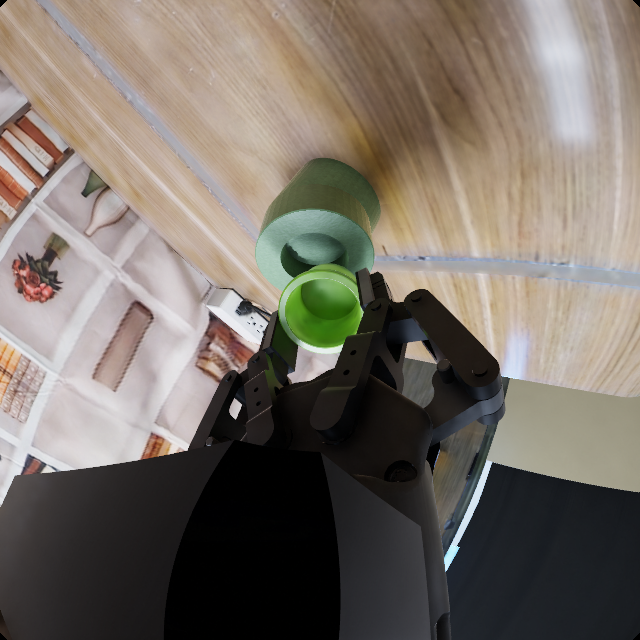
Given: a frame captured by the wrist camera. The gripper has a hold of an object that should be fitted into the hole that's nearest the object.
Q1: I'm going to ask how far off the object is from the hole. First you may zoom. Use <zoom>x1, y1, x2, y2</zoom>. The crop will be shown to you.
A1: <zoom>240, 180, 440, 380</zoom>
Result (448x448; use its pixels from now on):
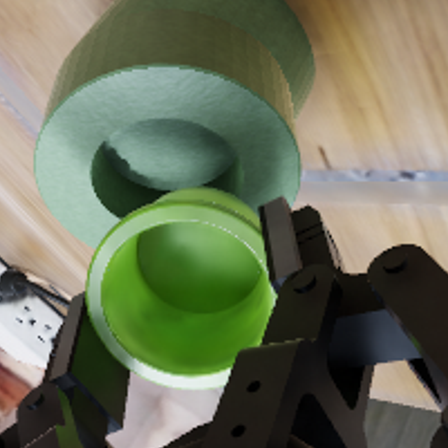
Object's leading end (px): [200, 252]
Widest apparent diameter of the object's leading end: 137 px
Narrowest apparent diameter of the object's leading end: 127 px
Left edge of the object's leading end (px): [133, 246]
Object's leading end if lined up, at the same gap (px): [163, 231]
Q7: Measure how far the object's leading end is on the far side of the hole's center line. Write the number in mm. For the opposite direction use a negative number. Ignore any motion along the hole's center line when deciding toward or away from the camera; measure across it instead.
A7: 8
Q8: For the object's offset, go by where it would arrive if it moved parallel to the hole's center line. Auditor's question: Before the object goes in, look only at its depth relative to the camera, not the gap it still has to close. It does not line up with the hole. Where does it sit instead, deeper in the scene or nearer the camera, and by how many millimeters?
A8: Deeper in the scene, 8 mm
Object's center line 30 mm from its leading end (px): [188, 294]
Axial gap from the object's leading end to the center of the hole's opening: 23 mm
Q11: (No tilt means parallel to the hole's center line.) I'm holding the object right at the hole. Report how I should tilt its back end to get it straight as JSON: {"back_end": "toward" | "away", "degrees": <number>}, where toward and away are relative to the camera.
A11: {"back_end": "away", "degrees": 26}
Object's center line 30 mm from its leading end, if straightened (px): [199, 335]
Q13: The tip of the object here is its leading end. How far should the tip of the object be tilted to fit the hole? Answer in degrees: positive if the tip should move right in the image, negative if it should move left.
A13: -7°
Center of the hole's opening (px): [166, 179]
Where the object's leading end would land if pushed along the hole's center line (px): [201, 199]
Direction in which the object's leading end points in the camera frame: [0.13, -0.44, 0.89]
